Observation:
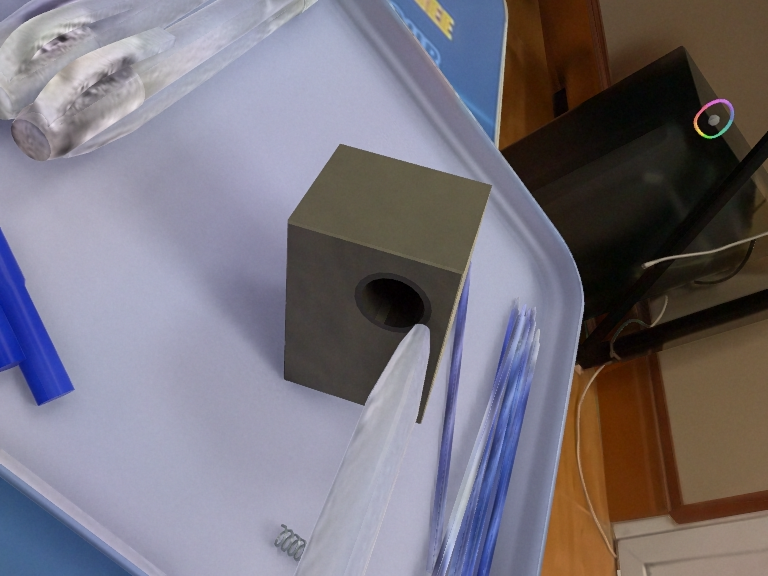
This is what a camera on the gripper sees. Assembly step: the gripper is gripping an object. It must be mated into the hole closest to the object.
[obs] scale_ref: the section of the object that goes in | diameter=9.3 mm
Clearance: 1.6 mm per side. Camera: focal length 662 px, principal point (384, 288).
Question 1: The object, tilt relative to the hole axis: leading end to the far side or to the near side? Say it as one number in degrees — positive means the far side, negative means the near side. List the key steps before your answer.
If it were straight, the object would be seen about 47° from end-on
It's seen about 55° from end-on
Its rear end leans 55 - 47 = 8° to the far side, so its leading end points to the near side
So: -8
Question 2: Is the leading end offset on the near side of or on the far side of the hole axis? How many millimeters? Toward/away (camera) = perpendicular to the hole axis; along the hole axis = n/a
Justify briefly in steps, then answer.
Leading end at (421, 329), hole at (392, 303)
Gap along the axis ≈ 0.7 mm
Pushed straight in, it lands at (422, 326)
Its miss has a component of 10.3 px to the far side
Scale that way ≈ 3.58 px/mm
Offset = 10.3 / 3.58 = 2.9 mm
So: far side, 2.9 mm
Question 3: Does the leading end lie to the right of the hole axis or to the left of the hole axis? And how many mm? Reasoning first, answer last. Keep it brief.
Leading end at (421, 329), hole at (392, 303)
Gap along the axis ≈ 0.7 mm
Pushed straight in, it lands at (422, 326)
Its miss has a component of 36.5 px right
Scale that way ≈ 5.19 px/mm
Offset = 36.5 / 5.19 = 7.0 mm
So: right, 7.0 mm
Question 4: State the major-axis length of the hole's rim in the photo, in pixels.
66 px
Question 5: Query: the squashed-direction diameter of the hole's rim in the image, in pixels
46 px
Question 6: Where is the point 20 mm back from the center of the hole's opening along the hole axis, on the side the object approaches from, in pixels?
(359, 381)
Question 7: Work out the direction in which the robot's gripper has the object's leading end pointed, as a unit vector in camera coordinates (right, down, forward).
[0.32, -0.73, 0.60]
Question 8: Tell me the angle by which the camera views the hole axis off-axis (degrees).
46°
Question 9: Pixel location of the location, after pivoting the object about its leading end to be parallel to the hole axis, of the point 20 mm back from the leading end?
(393, 409)
